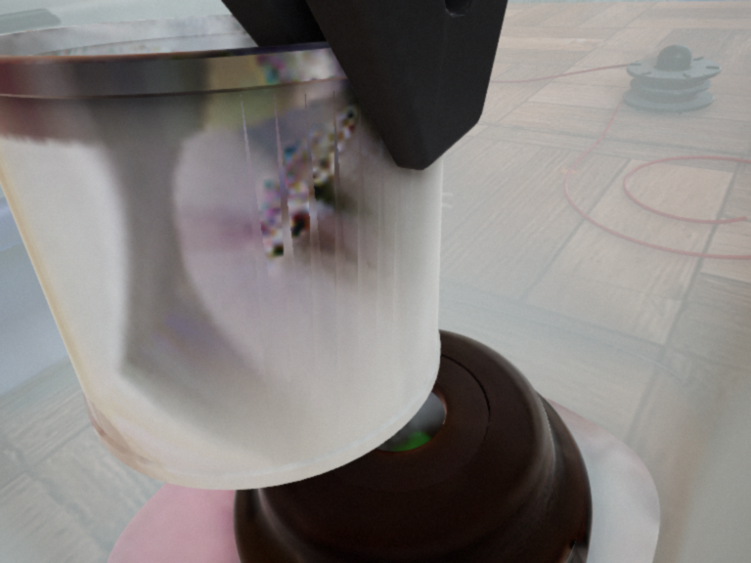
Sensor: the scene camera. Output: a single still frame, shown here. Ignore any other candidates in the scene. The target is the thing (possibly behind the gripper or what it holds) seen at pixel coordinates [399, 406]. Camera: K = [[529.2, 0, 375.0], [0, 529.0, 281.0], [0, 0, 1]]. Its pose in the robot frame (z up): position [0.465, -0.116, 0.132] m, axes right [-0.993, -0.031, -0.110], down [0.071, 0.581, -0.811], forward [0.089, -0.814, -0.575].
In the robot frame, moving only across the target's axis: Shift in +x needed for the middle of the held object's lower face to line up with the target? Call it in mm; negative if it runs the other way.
-21.9
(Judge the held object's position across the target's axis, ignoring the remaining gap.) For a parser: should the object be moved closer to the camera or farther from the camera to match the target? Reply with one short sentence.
It should be moved farther from the camera.
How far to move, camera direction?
2.0 mm away from the camera.
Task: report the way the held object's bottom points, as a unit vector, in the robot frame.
[0.08, 0.10, -0.99]
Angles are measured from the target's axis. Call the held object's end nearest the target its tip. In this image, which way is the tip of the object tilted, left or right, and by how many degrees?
Left, 6 degrees
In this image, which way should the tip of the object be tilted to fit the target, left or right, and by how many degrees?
Right, 6 degrees
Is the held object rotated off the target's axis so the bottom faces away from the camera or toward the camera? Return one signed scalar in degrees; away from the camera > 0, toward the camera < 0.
-4
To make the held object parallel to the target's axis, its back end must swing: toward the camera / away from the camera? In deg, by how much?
toward, 4°
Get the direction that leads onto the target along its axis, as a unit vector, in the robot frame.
[0.00, 0.00, -1.00]
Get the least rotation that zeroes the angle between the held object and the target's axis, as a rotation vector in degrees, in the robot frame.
[-6, 4, 0]
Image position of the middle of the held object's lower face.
(271, 349)
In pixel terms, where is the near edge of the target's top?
(428, 500)
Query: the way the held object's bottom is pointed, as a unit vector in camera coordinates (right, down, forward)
[0.03, 0.87, 0.50]
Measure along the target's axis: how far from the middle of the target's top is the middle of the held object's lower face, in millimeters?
26.0 mm
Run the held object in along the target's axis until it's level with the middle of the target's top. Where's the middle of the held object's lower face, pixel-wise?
(298, 437)
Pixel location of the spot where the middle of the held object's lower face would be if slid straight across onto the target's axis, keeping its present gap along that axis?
(387, 317)
